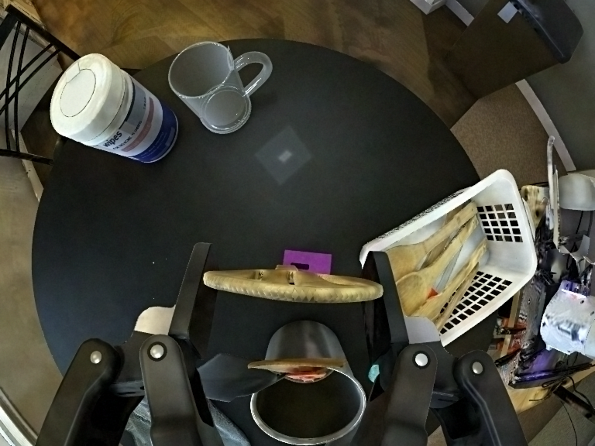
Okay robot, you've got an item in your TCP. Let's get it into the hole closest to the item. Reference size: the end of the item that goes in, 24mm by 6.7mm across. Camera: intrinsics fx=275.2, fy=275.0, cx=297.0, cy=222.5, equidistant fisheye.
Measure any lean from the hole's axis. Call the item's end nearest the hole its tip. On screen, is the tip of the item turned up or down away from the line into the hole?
up

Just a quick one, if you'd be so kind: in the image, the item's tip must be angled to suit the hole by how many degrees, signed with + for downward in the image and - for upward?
+15.6°

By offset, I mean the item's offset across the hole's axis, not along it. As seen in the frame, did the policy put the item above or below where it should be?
Below

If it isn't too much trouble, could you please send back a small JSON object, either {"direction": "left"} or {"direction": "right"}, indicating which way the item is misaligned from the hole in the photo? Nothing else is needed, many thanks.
{"direction": "left"}

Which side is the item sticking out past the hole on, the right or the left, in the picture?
left

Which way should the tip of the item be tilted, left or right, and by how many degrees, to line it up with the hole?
Right, 5.1 degrees

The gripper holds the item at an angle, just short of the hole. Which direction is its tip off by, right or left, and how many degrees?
Left, 5.1 degrees

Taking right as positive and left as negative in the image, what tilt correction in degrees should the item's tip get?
5.1°

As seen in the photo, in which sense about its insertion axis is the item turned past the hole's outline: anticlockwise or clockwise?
anticlockwise

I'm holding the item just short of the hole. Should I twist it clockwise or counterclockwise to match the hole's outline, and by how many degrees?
Clockwise, 5.3 degrees.

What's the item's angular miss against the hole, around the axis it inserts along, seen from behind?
5.3 degrees counterclockwise
